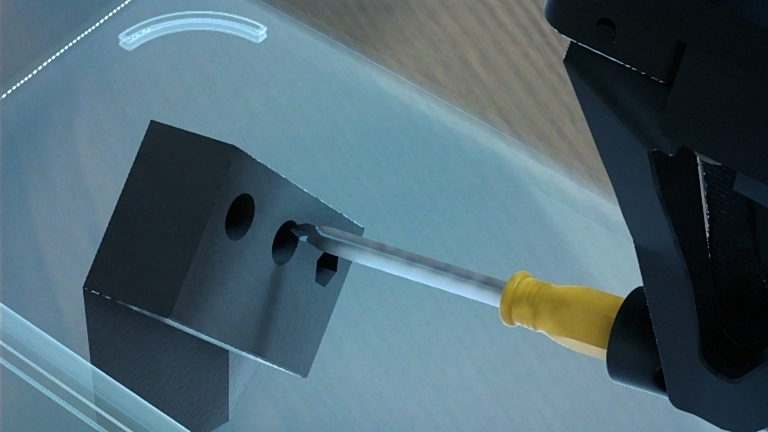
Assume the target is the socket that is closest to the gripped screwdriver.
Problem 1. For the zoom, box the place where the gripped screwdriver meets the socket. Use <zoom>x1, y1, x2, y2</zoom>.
<zoom>240, 140, 420, 320</zoom>
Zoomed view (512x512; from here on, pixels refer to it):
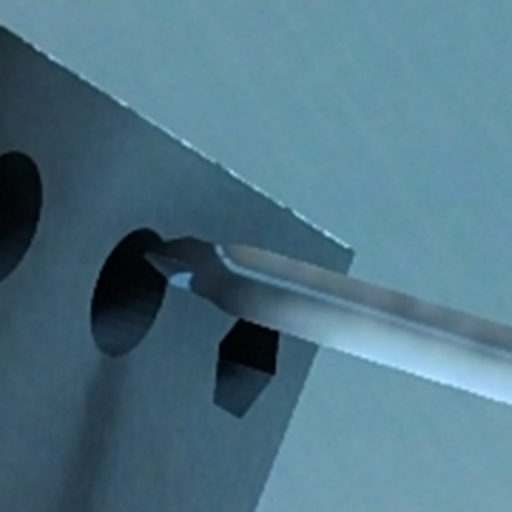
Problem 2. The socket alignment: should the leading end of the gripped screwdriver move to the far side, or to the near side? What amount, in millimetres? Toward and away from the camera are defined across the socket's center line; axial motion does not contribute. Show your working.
Leading end at [148, 252], socket at [129, 292]
Gap along the axis ≈ 1.2 mm
Pushed straight in, it lands at [134, 247]
Its miss has a component of 10.2 px to the near side
Scale that way ≈ 7.57 px/mm
Offset = 10.2 / 7.57 = 1.3 mm
Final answer: 1.3 mm to the far side
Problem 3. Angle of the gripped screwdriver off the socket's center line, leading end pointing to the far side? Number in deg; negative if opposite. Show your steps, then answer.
Leading end at [148, 252]
20 mm back along its center line: [396, 329]
If it were straight, that would be at [396, 333]
The difference has a component of 1.6 px to the near side
At about 7.1 px/mm, that's 1.6 / 7.1 = 0.2 mm
Its back end leans asin(0.2 / 20) = 1° that way, so its leading end points to the far side
Final answer: 1
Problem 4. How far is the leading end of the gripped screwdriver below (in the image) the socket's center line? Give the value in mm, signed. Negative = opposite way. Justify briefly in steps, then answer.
Leading end at [148, 252], socket at [129, 292]
Gap along the axis ≈ 1.2 mm
Pushed straight in, it lands at [134, 247]
Its miss has a component of 44.7 px toward the top of the picture
Scale that way ≈ 14.73 px/mm
Offset = 44.7 / 14.73 = 3.0 mm
Final answer: -3.0
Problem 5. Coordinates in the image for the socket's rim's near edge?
[96, 282]
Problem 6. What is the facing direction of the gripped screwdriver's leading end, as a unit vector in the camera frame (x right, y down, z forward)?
[-0.84, -0.25, 0.48]
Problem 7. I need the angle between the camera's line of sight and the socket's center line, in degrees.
59
